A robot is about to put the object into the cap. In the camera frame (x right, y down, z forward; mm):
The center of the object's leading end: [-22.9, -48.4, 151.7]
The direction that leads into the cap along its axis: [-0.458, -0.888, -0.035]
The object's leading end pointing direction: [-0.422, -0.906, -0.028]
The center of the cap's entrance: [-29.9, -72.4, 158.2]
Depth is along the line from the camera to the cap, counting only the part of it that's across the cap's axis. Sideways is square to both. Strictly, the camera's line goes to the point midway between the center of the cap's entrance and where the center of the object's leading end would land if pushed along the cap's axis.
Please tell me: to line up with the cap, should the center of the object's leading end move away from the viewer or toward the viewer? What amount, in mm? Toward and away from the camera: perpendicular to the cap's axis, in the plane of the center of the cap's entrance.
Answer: 7 mm away
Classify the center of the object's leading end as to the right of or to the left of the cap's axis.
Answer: left
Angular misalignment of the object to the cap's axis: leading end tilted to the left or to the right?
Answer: right
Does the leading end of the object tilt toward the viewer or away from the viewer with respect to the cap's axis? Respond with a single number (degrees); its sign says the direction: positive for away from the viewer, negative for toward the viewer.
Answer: 0
